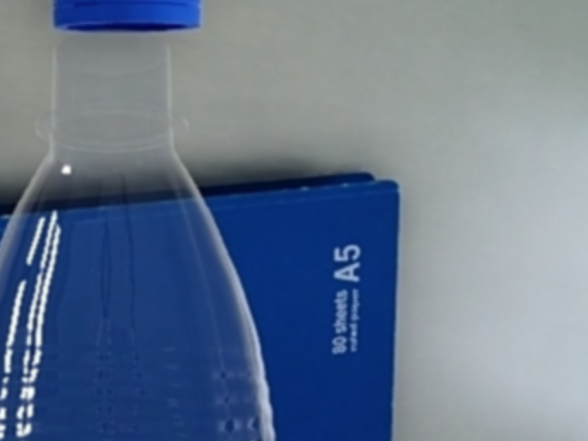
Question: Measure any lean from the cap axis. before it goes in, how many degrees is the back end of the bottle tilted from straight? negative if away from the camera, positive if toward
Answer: +21°
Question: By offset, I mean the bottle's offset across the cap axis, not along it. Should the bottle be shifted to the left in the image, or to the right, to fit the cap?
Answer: It should be shifted to the right.
